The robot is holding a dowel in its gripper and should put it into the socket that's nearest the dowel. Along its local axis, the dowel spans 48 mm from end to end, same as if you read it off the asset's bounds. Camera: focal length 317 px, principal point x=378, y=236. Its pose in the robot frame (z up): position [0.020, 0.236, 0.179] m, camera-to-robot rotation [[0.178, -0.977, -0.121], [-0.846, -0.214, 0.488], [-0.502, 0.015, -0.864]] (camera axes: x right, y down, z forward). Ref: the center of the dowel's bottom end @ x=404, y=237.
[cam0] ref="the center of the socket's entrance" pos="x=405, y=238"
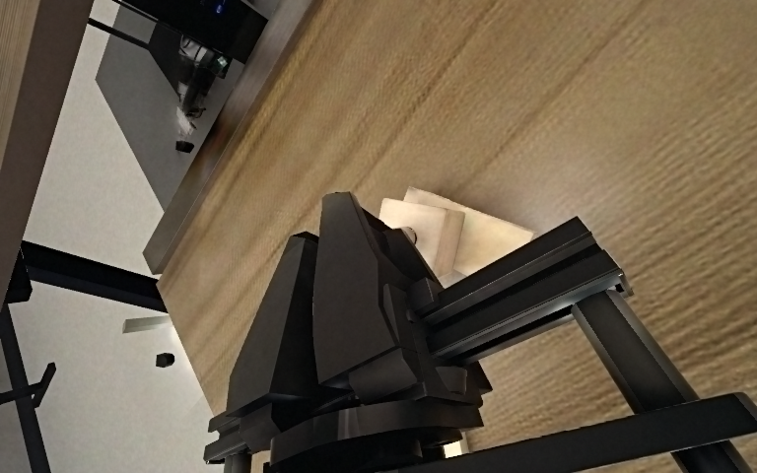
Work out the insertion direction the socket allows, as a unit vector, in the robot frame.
[0.00, 0.00, -1.00]
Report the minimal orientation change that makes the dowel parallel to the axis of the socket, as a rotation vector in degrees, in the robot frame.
[-4, 3, 0]
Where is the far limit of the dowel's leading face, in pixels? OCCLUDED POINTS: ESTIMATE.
x=394, y=238
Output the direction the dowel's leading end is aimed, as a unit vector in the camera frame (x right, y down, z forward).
[0.45, -0.08, 0.89]
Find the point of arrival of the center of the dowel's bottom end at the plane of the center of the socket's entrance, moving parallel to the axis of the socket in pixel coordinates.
x=406, y=237
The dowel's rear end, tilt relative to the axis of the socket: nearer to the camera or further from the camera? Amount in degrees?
3° nearer
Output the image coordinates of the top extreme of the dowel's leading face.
x=404, y=226
